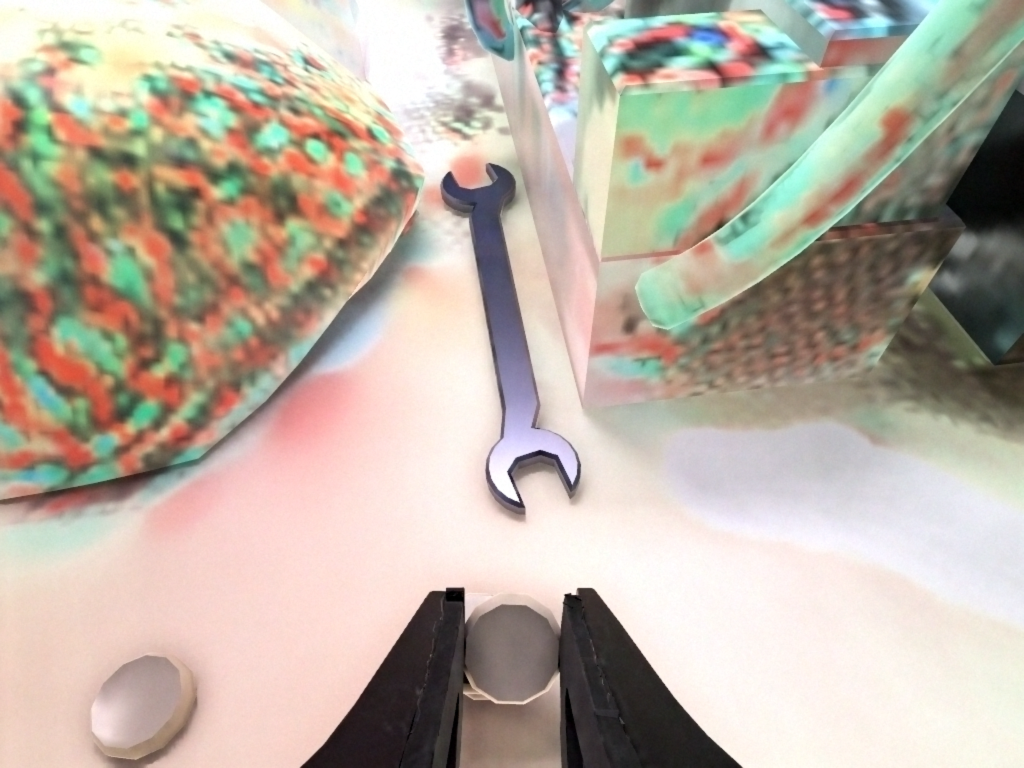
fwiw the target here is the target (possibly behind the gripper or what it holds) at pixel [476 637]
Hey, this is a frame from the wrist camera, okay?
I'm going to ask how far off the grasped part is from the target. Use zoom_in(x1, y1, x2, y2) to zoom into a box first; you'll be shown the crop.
zoom_in(400, 490, 660, 750)
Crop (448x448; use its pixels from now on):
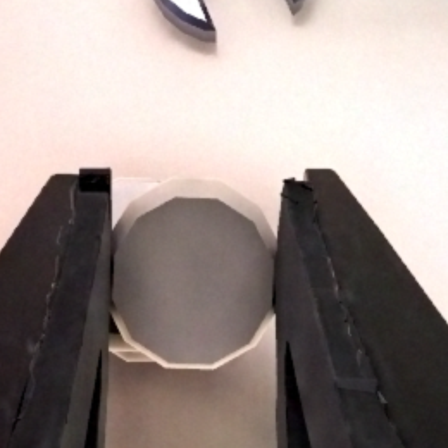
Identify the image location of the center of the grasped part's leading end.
(192, 264)
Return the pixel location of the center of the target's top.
(132, 254)
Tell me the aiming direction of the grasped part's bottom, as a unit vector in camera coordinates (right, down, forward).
[-0.01, 0.11, 0.99]
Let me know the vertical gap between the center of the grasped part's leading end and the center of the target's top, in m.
0.005
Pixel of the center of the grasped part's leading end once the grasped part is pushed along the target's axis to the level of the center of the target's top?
(193, 282)
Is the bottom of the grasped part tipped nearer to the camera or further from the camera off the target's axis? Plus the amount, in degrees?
33° further
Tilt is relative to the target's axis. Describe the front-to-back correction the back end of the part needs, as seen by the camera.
Leaning away from the camera
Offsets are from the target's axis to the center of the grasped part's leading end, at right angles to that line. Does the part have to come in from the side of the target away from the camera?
No
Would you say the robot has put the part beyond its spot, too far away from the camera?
No
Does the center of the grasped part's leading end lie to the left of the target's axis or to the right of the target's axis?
Right
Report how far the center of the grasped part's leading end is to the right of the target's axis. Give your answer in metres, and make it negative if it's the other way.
0.005
